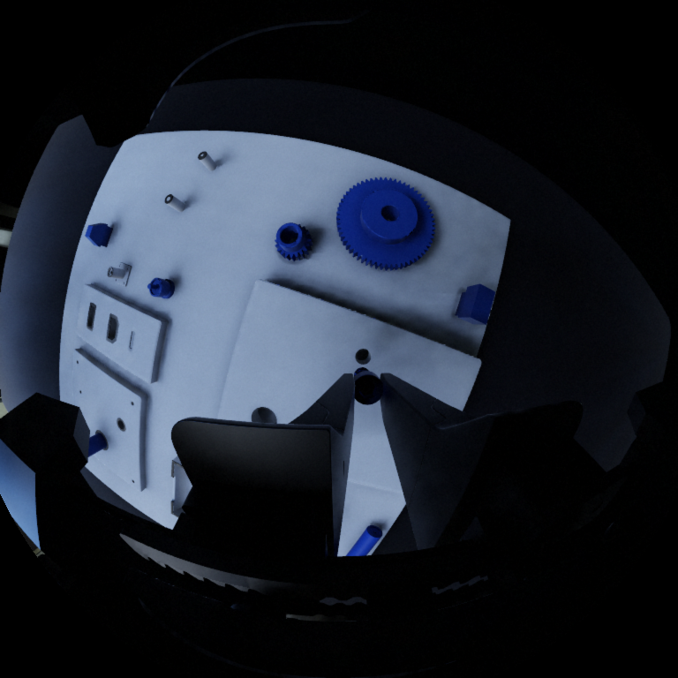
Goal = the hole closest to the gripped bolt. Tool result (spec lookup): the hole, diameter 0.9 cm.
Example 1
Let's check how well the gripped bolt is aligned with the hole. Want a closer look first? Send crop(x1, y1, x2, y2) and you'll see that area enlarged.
crop(310, 320, 410, 420)
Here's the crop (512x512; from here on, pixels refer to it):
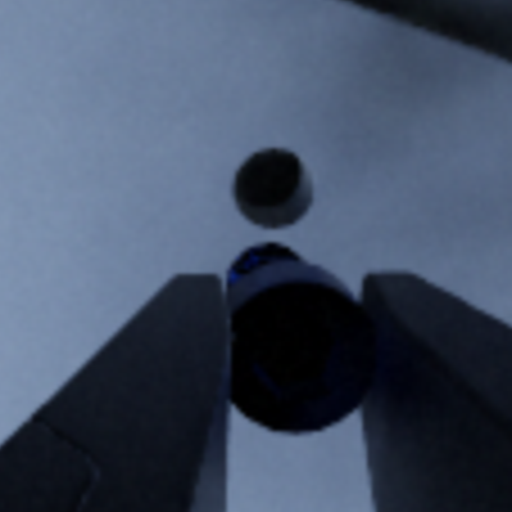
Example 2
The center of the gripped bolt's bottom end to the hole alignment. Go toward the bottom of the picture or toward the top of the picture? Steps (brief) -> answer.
Leading end at [267, 282], hole at [274, 188]
Gap along the axis ≈ 17.7 mm
Pushed straight in, it lands at [255, 248]
Its miss has a component of 60.1 px toward the bottom of the picture
Scale that way ≈ 8.7 px/mm
Offset = 60.1 / 8.7 = 6.9 mm
=> Up
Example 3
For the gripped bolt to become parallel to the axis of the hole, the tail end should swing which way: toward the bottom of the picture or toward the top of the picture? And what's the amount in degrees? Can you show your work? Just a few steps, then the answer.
Leading end at [267, 282]
20 mm back along its center line: [288, 332]
If it were straight, that would be at [285, 332]
The difference has a component of 0.5 px toward the bottom of the picture
At about 11.3 px/mm, that's 0.5 / 11.3 = 0.0 mm
Its tail end leans asin(0.0 / 20) = 0° that way
=> 0°
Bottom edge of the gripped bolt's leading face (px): [266, 322]
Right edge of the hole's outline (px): [314, 188]
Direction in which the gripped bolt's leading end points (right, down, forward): [0.00, -0.08, 1.00]
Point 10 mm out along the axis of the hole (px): [282, 202]
